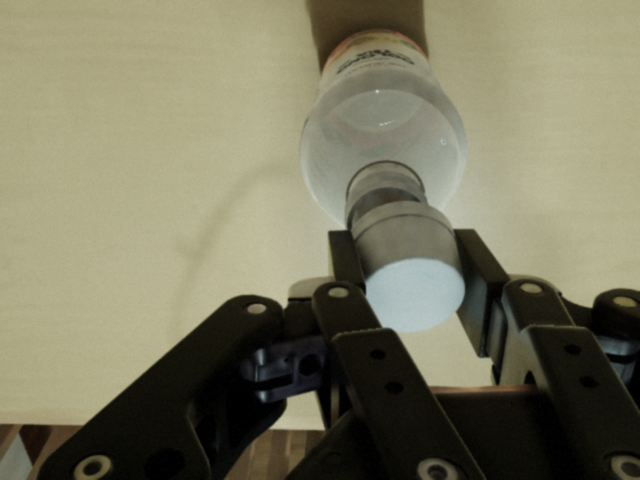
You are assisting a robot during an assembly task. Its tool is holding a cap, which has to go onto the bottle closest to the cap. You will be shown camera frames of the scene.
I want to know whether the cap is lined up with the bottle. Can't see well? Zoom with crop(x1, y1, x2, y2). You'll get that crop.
crop(320, 140, 500, 320)
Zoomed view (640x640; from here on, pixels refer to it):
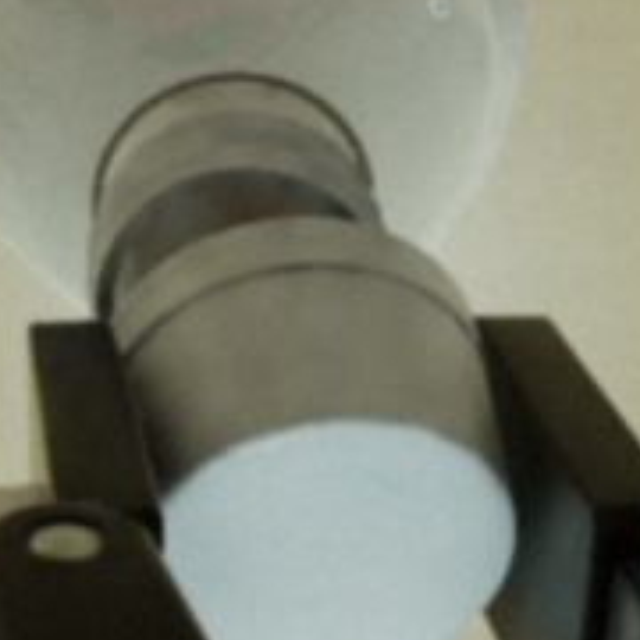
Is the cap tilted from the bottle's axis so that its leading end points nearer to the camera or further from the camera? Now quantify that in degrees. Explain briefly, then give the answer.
If it were straight, the cap would be seen about 28° from end-on
It's seen about 41° from end-on
Its rear end leans 41 - 28 = 13° further from the camera, so its leading end points nearer to the camera
Final answer: 13° nearer
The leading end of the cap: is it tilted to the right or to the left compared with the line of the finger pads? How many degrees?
0°
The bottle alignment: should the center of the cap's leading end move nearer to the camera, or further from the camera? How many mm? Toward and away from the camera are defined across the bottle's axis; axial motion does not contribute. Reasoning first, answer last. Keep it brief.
Leading end at [283, 370], bottle at [240, 302]
Gap along the axis ≈ 3.6 mm
Pushed straight on, it lands at [281, 350]
Its miss has a component of 52.3 px further from the camera
Scale that way ≈ 10.22 px/mm
Offset = 52.3 / 10.22 = 5.1 mm
Final answer: 5.1 mm nearer
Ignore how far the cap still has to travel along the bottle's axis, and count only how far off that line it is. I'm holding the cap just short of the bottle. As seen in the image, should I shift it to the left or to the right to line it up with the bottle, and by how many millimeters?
To the left, 3.1 mm
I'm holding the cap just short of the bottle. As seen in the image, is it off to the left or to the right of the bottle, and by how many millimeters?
To the right, 3.1 mm
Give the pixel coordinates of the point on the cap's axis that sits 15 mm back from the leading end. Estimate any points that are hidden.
[310, 490]
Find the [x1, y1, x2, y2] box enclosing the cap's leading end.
[94, 214, 475, 507]
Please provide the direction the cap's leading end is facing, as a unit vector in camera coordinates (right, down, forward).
[-0.03, -0.64, 0.77]
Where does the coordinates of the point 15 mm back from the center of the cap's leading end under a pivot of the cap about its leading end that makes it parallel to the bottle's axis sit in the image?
[294, 459]
